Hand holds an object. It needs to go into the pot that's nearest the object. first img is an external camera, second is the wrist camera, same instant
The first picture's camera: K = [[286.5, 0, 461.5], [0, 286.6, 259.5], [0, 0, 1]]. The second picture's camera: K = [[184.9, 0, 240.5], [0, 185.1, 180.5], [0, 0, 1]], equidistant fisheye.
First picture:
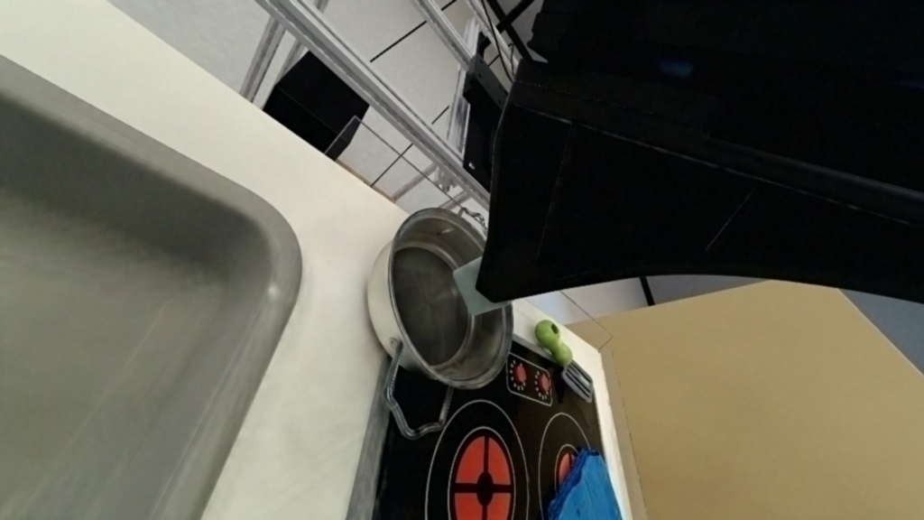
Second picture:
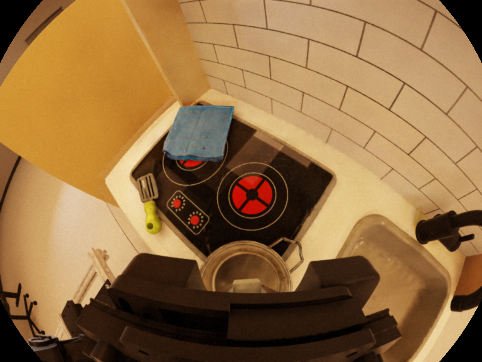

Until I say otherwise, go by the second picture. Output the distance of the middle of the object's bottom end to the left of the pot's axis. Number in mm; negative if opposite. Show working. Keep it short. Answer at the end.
Leading end at [247, 290], pot at [242, 288]
Gap along the axis ≈ 12.6 mm
Pushed straight in, it lands at [249, 288]
Its miss has a component of 6.5 px right
Scale that way ≈ 0.99 px/mm
Offset = 6.5 / 0.99 = 6.6 mm
Final answer: -6.6
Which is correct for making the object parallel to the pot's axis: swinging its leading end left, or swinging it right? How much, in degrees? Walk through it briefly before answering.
Leading end at [247, 290]
10 mm back along its center line: [247, 293]
If it were straight, that would be at [246, 293]
The difference has a component of 1.3 px right
At about 1.13 px/mm, that's 1.3 / 1.13 = 1.2 mm
Its tail end leans asin(1.2 / 10) = 7° that way, so its leading end points left
Final answer: Right, 7°
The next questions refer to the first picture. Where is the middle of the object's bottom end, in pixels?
[474, 287]
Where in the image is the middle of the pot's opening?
[463, 290]
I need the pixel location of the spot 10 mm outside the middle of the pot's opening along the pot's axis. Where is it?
[476, 285]
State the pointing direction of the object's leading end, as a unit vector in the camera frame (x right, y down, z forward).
[-0.65, 0.35, 0.67]
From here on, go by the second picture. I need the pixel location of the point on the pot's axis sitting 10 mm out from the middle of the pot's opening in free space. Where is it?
[240, 290]
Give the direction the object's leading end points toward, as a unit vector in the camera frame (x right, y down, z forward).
[0.04, 0.36, 0.93]
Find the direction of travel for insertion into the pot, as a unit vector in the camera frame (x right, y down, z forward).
[0.16, 0.38, 0.91]
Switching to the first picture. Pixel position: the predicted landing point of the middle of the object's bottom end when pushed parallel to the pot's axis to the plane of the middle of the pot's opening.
[456, 293]
